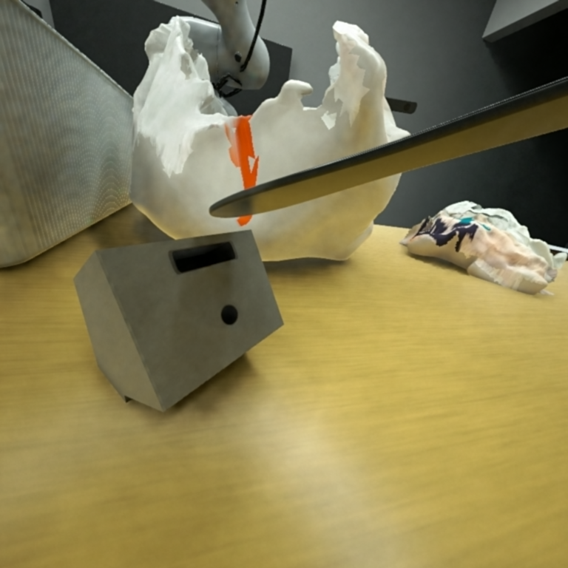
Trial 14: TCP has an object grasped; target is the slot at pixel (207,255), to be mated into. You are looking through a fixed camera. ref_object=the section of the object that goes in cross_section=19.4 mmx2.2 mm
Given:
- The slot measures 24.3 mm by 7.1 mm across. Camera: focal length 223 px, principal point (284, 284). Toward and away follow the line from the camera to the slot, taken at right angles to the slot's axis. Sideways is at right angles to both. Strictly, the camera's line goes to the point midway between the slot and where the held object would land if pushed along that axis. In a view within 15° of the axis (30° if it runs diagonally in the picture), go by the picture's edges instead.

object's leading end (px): (217, 215)
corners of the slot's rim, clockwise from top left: (170, 251), (230, 241), (236, 258), (179, 273)
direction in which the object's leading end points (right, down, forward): [-0.78, 0.00, 0.62]
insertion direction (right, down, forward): [-0.75, 0.19, 0.63]
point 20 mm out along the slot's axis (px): (243, 237)
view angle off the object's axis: 38.2°

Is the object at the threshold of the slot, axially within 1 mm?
yes
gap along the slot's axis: 0.5 mm
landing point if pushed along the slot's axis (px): (216, 215)
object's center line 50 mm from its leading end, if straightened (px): (335, 134)

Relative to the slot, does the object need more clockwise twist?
No.

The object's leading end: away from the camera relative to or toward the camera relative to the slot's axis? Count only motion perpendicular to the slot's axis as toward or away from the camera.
away

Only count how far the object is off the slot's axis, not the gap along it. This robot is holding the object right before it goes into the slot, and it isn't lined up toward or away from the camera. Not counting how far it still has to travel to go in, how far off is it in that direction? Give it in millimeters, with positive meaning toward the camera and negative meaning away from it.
-13.8 mm

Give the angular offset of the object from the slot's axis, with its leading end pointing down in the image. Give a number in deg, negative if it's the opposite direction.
-10.1

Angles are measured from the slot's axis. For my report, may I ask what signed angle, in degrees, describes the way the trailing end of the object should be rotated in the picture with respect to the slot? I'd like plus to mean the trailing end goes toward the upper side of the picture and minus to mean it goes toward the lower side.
+10.1°
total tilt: 11.1°
